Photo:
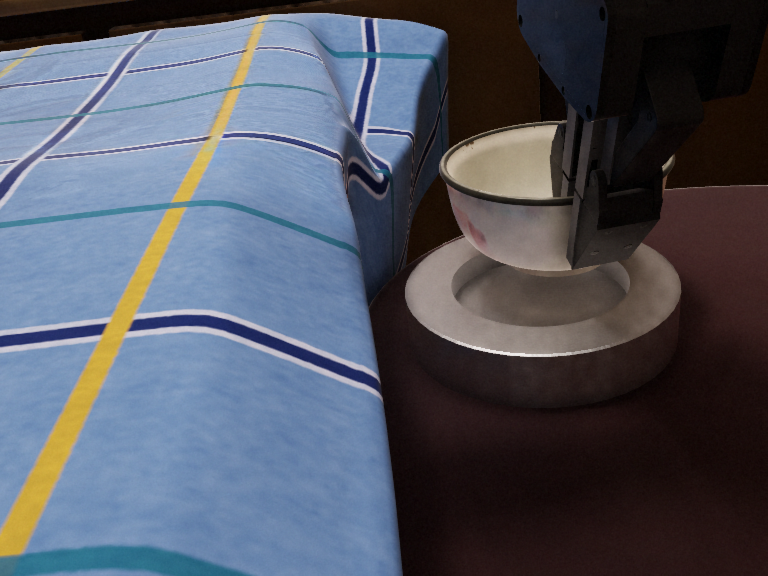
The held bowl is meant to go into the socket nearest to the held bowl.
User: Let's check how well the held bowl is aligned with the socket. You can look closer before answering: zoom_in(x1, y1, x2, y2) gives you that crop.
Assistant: zoom_in(350, 30, 730, 410)
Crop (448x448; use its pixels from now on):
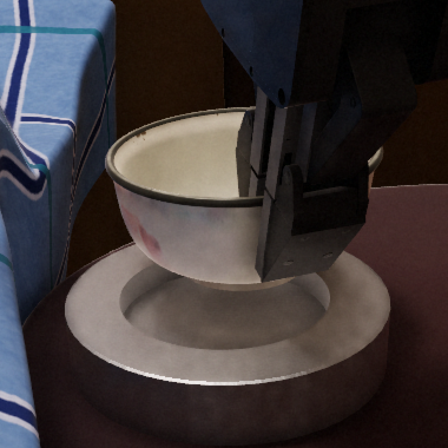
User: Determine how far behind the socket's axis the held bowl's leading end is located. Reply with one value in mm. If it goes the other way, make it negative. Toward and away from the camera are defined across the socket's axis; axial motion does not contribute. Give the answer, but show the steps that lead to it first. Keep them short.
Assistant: Lower end at (241, 262), socket at (222, 295)
Gap along the axis ≈ 1.3 mm
Pushed straight in, it lands at (241, 265)
Its miss has a component of 29.4 px away from the viewer
Scale that way ≈ 1.14 px/mm
Offset = 29.4 / 1.14 = 25.8 mm
Answer: 25.8
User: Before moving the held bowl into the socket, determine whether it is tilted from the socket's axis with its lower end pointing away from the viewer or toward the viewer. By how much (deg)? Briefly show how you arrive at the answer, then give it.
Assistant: If it were straight, the held bowl would be seen about 63° from end-on
It's seen about 64° from end-on
Its rear end leans 64 - 63 = 1° away from the viewer, so its lower end points toward the viewer
Answer: 1° toward
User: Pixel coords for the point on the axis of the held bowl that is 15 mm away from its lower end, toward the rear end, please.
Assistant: (241, 230)
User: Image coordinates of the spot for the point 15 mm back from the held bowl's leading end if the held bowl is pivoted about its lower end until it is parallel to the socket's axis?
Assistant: (241, 230)
